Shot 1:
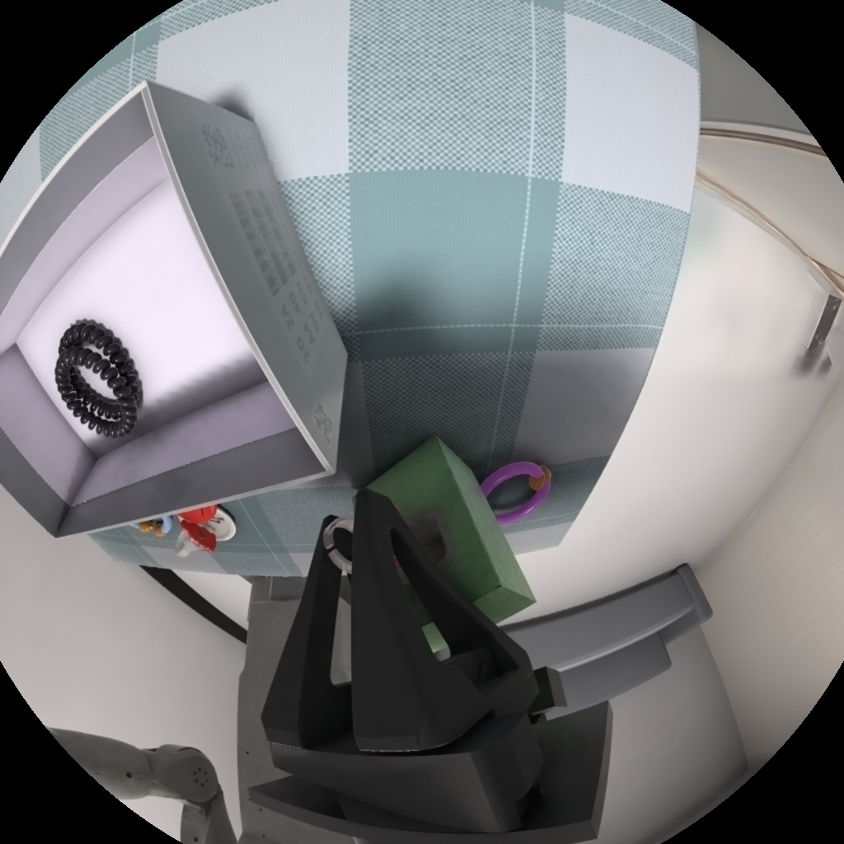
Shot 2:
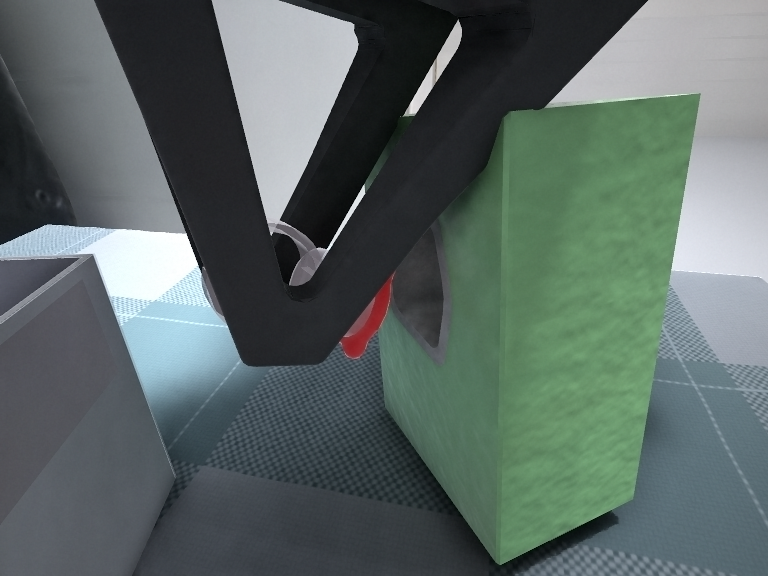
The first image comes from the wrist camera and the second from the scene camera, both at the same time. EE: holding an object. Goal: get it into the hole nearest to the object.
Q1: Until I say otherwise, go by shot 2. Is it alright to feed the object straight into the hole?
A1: Not yet. Swing the object's tail end 21° toward the bottom of the picture and 22° away from the viewer, pivoting on its leading end. Then push it straight in.
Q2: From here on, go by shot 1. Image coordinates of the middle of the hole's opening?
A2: (415, 547)
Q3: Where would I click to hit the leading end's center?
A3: (392, 535)
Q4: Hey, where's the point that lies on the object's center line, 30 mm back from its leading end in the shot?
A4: (334, 548)
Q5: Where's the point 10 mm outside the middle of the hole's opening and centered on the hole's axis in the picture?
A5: (399, 539)
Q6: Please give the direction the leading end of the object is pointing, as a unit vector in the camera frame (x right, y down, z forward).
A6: [0.55, 0.13, 0.83]
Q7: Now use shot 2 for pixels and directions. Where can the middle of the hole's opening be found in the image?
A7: (414, 278)
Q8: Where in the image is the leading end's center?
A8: (362, 298)
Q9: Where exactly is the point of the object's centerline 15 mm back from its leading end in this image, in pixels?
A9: (298, 284)
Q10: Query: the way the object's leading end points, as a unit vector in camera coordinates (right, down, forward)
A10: [0.76, 0.19, 0.62]
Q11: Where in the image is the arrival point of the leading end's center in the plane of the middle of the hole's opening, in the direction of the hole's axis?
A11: (417, 285)
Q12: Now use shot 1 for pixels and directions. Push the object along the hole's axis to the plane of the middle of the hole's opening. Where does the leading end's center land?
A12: (412, 546)
